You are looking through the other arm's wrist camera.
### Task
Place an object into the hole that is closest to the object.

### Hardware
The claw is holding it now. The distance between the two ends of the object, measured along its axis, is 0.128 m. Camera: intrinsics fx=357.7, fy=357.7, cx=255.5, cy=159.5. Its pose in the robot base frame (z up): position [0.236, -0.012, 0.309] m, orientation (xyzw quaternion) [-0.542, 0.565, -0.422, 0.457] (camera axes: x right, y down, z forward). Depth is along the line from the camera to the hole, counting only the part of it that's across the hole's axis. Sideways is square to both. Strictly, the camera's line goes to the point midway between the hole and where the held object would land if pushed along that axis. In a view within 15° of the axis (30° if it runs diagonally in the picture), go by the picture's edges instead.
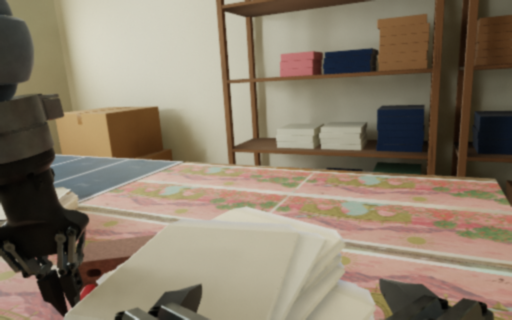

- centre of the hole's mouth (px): [93, 272]
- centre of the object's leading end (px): [91, 285]
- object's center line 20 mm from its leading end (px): [85, 293]
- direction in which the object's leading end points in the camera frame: [-0.09, -0.21, 0.97]
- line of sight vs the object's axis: 36°
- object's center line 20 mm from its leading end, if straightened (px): [85, 293]

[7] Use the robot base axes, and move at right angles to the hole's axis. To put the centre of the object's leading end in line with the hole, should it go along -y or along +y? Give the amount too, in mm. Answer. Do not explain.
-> 2 mm -y

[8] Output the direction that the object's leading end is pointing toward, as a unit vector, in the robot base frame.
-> [1.00, 0.10, -0.01]

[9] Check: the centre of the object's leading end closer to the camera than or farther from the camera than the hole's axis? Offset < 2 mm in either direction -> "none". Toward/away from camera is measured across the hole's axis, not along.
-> farther

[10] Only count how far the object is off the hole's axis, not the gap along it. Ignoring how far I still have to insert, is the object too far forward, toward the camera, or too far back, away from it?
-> It's too far back.

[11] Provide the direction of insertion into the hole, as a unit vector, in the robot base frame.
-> [0.99, 0.11, 0.00]

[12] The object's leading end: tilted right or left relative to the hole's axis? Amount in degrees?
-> 1° right
